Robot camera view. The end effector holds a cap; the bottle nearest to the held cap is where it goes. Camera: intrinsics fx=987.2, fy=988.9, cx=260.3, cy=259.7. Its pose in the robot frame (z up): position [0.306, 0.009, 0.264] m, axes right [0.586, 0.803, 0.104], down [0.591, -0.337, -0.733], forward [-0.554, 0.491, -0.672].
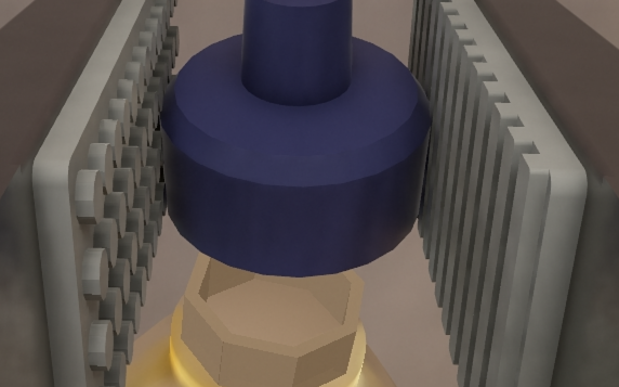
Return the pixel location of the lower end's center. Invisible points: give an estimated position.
[292, 192]
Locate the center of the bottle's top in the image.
[277, 288]
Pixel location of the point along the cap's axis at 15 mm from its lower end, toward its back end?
[296, 56]
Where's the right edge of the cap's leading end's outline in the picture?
[420, 202]
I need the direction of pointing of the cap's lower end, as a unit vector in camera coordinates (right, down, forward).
[0.00, 0.75, 0.66]
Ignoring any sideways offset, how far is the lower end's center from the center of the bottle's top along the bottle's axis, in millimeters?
13 mm
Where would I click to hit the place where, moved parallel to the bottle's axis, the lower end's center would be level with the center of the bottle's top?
[277, 288]
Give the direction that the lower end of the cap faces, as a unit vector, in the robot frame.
[0.08, 0.07, -0.99]
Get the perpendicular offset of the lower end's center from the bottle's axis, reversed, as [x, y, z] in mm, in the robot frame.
[-0.1, 0.1, 0.0]
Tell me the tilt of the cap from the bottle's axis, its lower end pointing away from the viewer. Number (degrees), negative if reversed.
-1
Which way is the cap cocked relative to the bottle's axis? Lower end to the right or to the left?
right
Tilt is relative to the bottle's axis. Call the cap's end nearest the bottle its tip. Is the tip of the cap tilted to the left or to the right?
The tip is tilted to the right.
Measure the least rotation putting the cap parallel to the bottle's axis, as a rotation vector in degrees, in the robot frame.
[-4, 5, 0]
